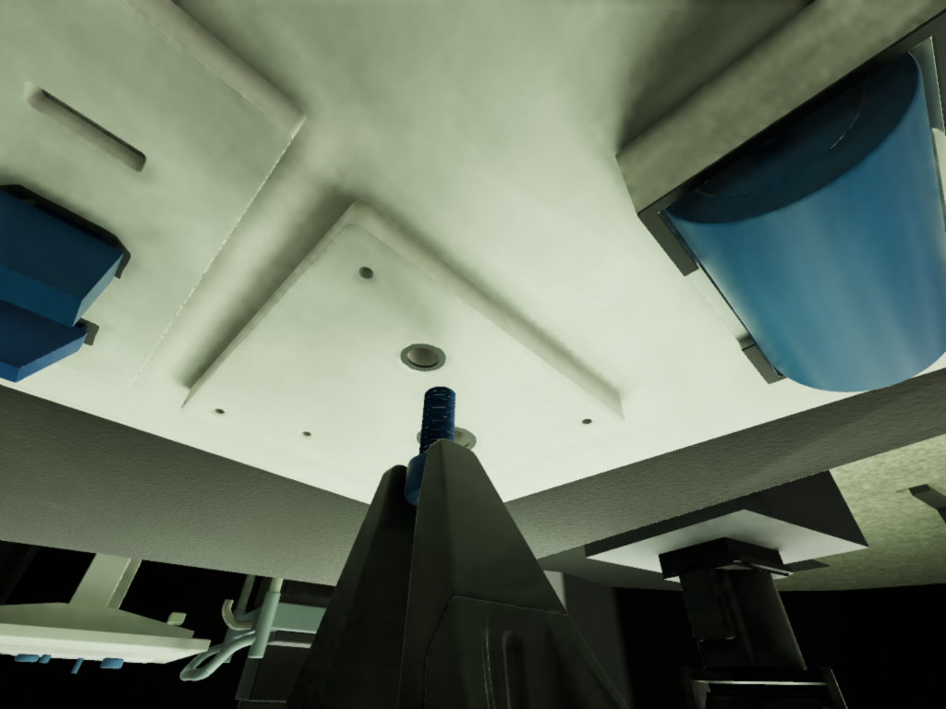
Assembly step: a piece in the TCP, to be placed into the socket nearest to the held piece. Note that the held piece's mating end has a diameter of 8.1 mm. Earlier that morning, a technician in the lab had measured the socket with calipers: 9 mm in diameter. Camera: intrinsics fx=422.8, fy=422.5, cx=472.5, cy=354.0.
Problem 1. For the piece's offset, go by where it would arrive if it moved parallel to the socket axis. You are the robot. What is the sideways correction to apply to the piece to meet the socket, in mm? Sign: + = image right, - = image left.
-5.7 mm
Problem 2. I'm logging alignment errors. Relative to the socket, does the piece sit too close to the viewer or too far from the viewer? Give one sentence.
It sits too close to the viewer.
